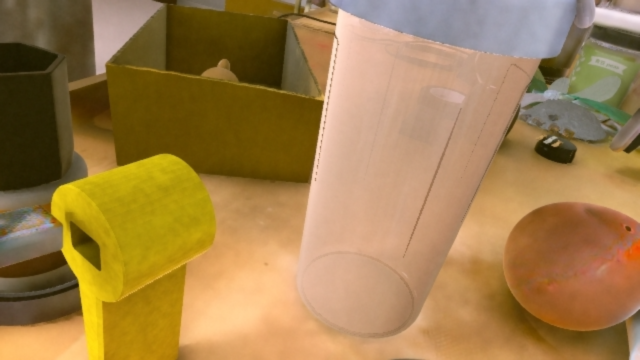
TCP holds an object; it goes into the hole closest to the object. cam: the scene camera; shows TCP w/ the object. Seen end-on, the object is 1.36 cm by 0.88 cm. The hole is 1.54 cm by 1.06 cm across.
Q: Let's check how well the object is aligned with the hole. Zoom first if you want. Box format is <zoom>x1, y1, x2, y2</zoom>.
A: <zoom>10, 140, 180, 310</zoom>
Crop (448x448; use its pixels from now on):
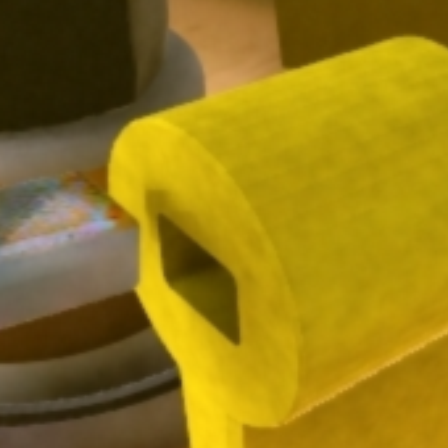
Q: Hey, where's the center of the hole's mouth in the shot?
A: (198, 279)
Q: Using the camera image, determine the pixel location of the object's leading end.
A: (113, 227)
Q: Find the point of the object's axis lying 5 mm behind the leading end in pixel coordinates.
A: (63, 240)
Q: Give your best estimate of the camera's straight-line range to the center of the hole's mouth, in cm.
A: 15.1 cm
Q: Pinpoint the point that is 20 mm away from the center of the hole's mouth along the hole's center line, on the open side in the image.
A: (1, 364)
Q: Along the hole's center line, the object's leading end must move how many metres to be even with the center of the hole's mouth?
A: 0.0054 m
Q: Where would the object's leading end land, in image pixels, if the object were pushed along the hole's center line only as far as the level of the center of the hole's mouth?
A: (164, 208)
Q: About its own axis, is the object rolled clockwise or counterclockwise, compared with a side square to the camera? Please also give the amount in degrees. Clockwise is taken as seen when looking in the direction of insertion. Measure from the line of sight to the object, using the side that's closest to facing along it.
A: 33° clockwise
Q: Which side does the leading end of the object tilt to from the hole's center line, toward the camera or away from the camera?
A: away
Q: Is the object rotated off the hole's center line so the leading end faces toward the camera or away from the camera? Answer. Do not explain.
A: away
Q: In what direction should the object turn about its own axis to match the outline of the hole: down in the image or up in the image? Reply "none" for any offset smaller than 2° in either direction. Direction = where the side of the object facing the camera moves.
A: down
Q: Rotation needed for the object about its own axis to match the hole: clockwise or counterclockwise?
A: clockwise
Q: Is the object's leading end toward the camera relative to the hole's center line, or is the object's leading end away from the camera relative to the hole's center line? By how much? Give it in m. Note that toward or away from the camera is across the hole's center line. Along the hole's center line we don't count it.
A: 0.0004 m away
